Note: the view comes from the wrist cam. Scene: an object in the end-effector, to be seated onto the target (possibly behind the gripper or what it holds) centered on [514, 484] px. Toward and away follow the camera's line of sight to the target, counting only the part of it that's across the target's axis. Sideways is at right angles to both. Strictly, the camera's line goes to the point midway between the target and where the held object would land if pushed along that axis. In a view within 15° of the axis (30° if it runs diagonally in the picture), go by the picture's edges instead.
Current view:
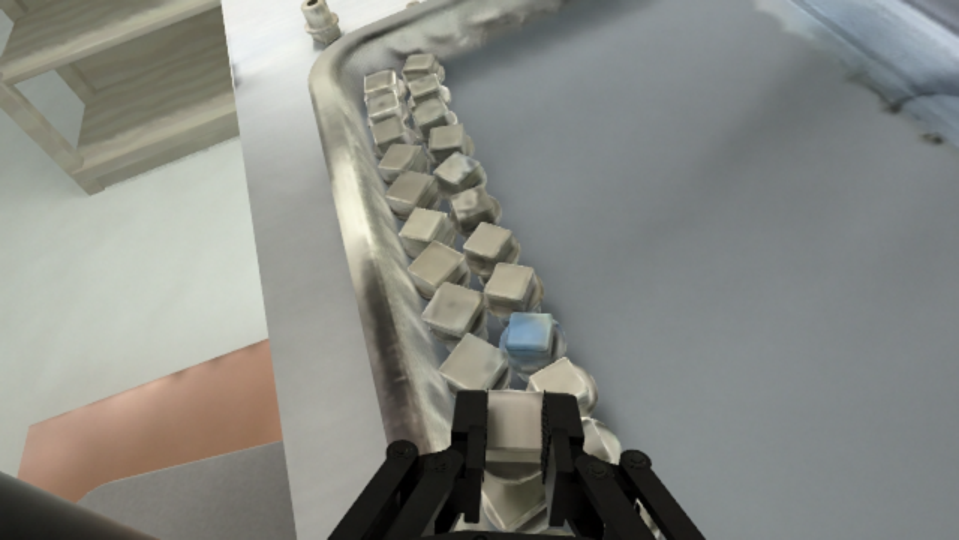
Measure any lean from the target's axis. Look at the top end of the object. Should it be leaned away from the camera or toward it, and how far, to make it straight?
Away from the camera, 7 degrees

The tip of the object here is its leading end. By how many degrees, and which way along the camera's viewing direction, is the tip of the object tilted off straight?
7° away from the camera

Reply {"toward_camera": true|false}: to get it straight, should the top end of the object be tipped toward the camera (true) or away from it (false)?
{"toward_camera": false}

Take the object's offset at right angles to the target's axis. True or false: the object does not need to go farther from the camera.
True

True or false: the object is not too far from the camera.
False

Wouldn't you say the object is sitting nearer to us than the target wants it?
No

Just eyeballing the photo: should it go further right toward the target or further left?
It should go further left.

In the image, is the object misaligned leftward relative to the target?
No

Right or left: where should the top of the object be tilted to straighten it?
left

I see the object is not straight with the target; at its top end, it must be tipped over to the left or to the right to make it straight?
It must be tipped to the left.

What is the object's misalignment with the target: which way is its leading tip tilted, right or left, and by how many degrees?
Left, 11 degrees
